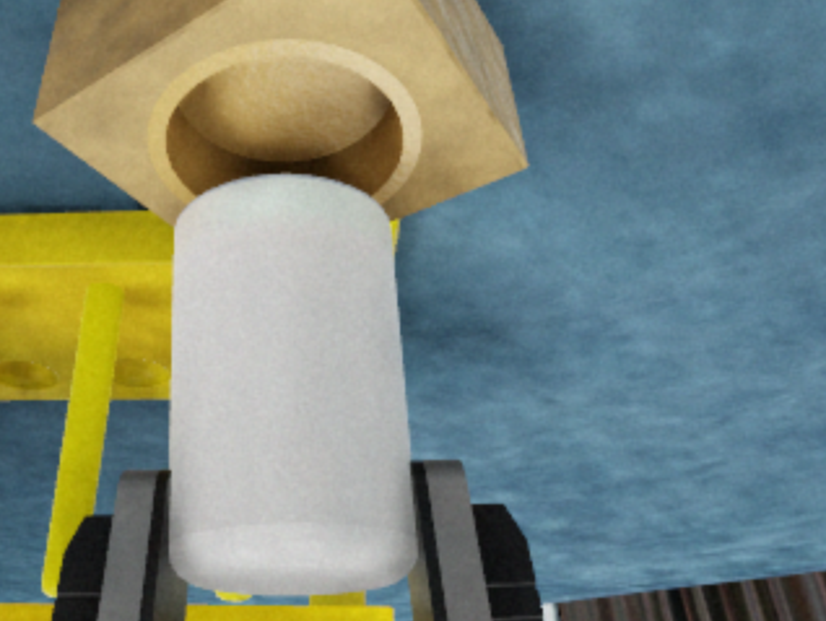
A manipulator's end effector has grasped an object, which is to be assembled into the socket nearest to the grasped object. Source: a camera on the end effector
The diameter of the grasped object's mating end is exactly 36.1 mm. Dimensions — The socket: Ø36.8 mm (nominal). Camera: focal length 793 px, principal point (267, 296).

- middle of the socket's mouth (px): (284, 150)
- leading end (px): (282, 236)
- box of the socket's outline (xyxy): [165, 56, 403, 222]
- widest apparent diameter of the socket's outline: 238 px
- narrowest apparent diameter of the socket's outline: 166 px
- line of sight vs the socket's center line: 47°
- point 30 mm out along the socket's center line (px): (284, 315)
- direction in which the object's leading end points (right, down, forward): [-0.01, -0.89, 0.46]
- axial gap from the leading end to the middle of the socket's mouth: 5.5 mm
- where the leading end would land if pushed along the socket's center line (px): (282, 210)
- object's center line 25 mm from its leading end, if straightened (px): (282, 370)

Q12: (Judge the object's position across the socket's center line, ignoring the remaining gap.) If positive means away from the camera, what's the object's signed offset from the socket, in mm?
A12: +15.0 mm

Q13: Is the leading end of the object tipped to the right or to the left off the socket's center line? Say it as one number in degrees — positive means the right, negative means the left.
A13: -1

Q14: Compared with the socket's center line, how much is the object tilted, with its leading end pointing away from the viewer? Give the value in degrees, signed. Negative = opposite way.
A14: -5

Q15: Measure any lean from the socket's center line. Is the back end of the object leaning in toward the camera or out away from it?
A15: away
